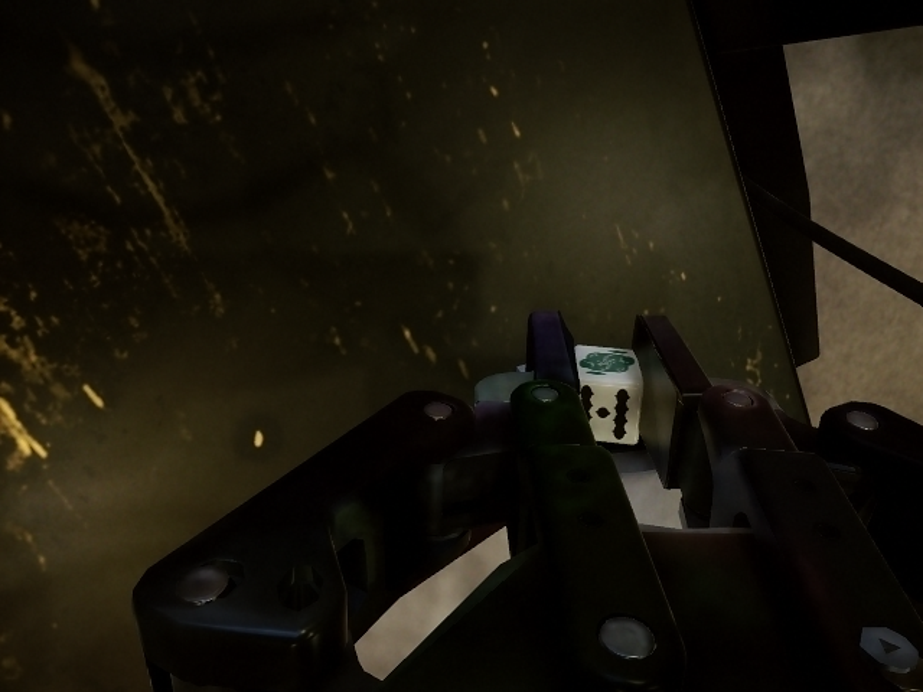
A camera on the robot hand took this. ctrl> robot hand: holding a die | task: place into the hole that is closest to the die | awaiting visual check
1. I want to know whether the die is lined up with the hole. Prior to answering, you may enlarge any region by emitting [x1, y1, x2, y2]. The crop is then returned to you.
[540, 300, 740, 500]
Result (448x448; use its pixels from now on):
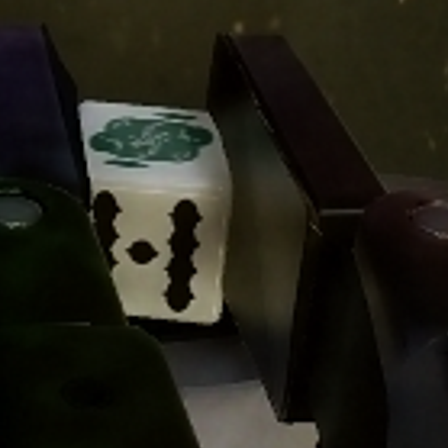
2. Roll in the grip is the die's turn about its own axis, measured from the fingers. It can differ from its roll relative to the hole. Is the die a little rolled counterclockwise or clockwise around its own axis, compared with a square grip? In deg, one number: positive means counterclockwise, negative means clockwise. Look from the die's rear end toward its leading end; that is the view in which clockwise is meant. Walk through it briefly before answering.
Across its leading end, its midline runs from (63, 268) to (220, 286)
Square in the fingers, that would run from (63, 276) to (219, 277)
So it's rolled about 11° clockwise
=> -11
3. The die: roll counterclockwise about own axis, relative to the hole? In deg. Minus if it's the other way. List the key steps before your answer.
Across its leading end, its midline runs from (63, 268) to (220, 286)
Matched to the hole, that would run from (67, 287) to (213, 266)
So it's rolled about 26° clockwise
=> -26
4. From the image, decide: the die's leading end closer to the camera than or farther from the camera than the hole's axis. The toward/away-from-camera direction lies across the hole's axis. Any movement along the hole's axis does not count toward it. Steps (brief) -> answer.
Leading end at (141, 277), hole at (138, 300)
Gap along the axis ≈ 4.6 mm
Pushed straight in, it lands at (138, 318)
Its miss has a component of 17.6 px closer to the camera
Scale that way ≈ 3.86 px/mm
Offset = 17.6 / 3.86 = 4.6 mm
=> closer
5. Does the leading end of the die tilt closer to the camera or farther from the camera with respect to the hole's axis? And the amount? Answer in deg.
farther, 10°
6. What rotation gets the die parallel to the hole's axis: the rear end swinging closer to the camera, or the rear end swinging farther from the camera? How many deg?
farther, 10°
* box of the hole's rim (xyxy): [33, 263, 250, 342]
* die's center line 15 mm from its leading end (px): (153, 148)
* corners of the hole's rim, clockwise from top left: (33, 276), (178, 263), (250, 326), (92, 342)
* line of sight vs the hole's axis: 67°
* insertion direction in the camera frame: [-0.01, 0.96, 0.29]
